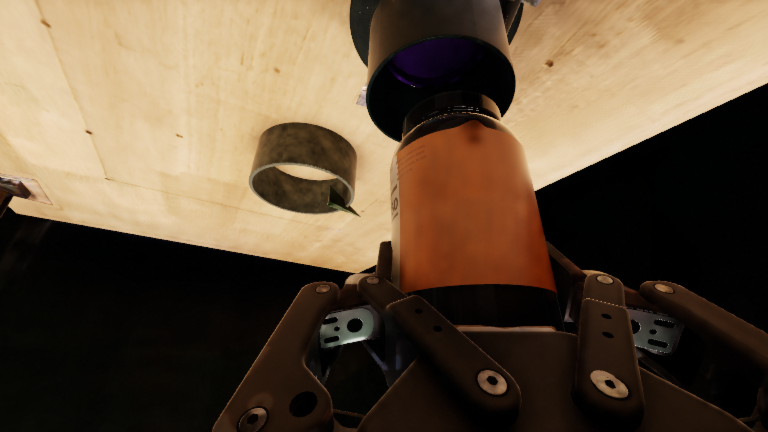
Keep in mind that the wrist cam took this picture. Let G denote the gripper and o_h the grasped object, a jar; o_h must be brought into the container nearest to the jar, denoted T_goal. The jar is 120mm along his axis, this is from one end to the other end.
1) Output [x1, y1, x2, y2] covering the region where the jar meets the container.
[210, 0, 640, 430]
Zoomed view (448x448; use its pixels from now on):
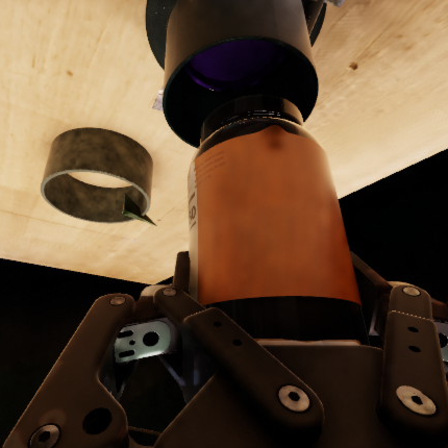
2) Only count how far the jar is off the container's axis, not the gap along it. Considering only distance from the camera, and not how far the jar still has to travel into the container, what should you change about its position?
Move it closer to the camera
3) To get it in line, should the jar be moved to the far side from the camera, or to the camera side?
To the camera side, 15.8 mm.
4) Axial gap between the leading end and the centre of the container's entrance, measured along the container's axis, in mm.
4.7 mm
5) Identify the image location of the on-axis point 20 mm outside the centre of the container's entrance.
(239, 138)
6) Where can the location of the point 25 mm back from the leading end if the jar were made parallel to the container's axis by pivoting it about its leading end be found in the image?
(253, 170)
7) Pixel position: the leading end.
(250, 133)
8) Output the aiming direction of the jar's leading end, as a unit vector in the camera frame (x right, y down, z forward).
[0.01, -0.90, 0.43]
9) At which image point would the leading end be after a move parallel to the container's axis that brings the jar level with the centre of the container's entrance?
(249, 127)
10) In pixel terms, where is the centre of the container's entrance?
(237, 108)
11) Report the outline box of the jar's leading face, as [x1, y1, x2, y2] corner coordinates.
[200, 94, 302, 163]
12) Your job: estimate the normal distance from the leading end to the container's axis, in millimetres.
16.7
